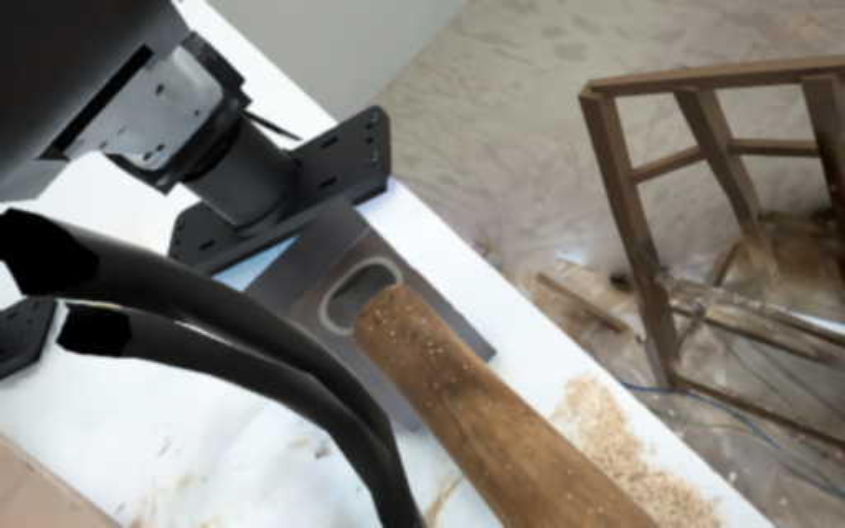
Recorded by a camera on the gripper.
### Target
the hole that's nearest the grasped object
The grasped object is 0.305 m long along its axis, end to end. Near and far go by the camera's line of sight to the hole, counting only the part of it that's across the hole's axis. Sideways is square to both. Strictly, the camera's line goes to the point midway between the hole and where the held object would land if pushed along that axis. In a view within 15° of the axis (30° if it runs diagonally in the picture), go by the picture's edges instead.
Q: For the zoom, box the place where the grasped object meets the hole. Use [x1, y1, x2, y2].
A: [180, 130, 570, 520]
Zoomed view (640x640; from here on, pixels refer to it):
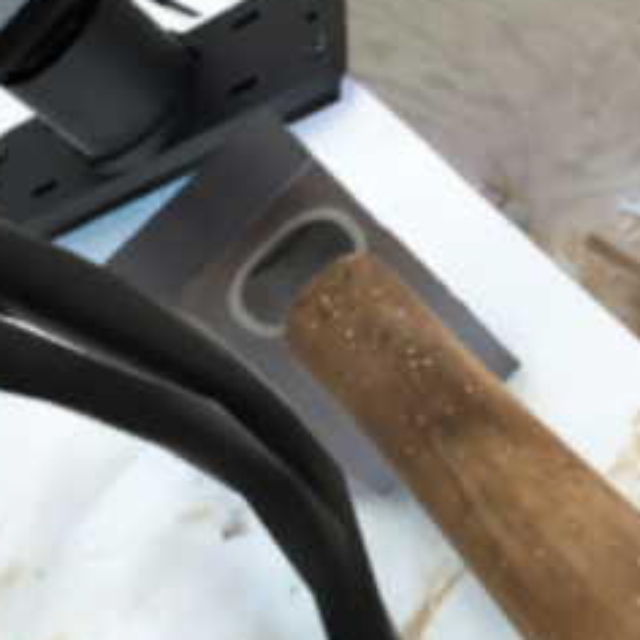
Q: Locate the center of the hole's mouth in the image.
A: [299, 273]
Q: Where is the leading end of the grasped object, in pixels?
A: [330, 302]
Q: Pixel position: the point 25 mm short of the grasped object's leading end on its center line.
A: [376, 352]
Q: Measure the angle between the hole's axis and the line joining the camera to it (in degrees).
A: 42 degrees
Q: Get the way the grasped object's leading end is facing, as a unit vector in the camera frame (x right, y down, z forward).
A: [-0.45, -0.38, 0.81]
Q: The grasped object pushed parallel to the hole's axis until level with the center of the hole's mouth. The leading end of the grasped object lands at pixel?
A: [300, 265]
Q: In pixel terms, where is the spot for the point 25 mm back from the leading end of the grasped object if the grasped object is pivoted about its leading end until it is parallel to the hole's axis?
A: [379, 364]
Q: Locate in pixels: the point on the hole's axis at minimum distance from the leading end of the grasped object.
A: [329, 311]
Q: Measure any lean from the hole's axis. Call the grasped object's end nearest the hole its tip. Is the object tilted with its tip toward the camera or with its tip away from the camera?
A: It's tilted 8° with its tip away from the camera.
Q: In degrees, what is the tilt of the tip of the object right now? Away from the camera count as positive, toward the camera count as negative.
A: +8°
